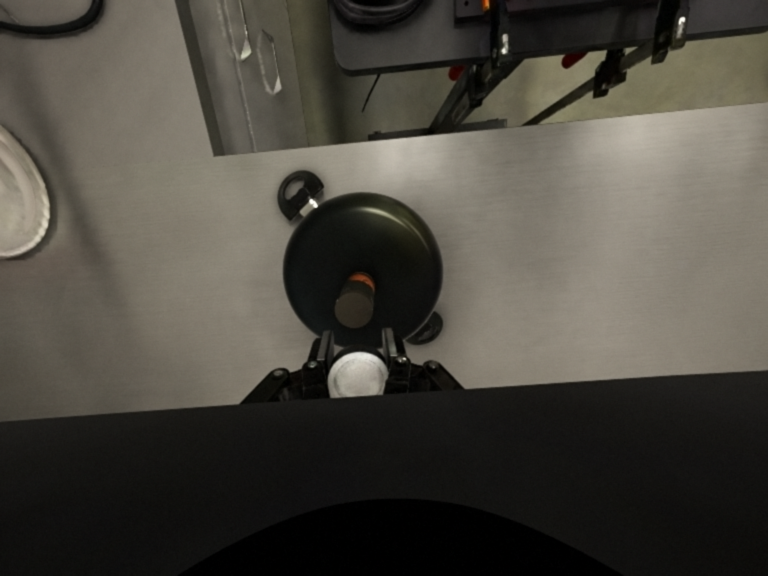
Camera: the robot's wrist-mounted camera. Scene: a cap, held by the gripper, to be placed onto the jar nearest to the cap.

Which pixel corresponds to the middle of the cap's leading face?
(358,371)
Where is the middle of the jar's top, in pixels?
(353,310)
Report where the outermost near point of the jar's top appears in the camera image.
(356,292)
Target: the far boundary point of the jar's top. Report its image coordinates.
(350,327)
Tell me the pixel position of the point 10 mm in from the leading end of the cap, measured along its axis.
(358,379)
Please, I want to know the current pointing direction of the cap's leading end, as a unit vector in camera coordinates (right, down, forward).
[-0.09, -0.21, 0.97]
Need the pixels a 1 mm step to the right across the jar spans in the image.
1.0
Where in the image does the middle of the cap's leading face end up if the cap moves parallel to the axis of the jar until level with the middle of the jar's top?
(365,314)
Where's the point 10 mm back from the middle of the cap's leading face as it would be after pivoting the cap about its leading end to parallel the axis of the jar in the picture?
(357,380)
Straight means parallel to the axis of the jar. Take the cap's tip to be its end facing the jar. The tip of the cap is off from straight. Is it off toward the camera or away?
away
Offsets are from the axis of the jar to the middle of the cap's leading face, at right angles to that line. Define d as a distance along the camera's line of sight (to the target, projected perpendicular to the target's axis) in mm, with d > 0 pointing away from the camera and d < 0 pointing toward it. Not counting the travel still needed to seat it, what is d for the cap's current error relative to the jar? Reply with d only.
2
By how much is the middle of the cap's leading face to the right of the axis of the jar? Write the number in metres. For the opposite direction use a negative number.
0.013
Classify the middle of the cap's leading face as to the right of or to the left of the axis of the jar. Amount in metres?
Right, 0.013 m
